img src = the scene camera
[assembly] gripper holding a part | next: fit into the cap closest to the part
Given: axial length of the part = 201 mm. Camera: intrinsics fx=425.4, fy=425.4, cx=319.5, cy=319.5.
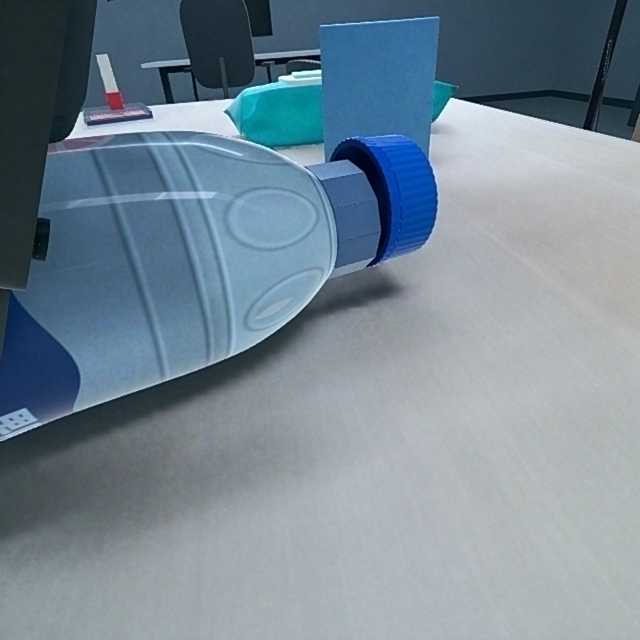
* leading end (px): x=347, y=216
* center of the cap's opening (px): x=355, y=205
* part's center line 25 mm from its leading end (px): x=279, y=232
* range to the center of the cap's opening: 14.4 cm
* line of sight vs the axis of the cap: 60°
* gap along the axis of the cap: 2.8 mm
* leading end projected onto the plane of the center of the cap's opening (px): x=355, y=214
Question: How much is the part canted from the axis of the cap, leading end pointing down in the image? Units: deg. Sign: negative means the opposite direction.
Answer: -1
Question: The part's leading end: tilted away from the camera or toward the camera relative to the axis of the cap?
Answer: away
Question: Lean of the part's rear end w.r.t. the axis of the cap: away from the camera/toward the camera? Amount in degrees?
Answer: toward, 3°
